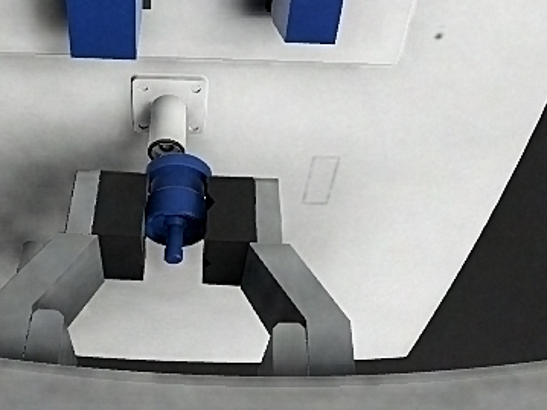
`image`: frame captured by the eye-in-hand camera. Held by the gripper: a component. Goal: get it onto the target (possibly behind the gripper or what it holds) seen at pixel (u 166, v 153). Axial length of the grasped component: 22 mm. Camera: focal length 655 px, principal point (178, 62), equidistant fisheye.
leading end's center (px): (178, 173)
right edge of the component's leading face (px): (212, 175)
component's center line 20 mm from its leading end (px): (173, 251)
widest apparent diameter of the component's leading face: 67 px
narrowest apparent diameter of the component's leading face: 42 px
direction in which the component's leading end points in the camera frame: [0.05, -0.66, 0.75]
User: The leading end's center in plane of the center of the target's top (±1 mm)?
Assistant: no
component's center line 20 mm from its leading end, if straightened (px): (175, 248)
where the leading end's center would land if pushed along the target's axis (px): (179, 153)
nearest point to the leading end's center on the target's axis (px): (165, 173)
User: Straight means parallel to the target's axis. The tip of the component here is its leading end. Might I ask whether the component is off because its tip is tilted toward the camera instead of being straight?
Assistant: Yes
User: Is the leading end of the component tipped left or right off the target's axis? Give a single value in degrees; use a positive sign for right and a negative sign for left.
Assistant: 1
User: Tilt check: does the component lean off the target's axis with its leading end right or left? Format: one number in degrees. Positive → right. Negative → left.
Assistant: 1
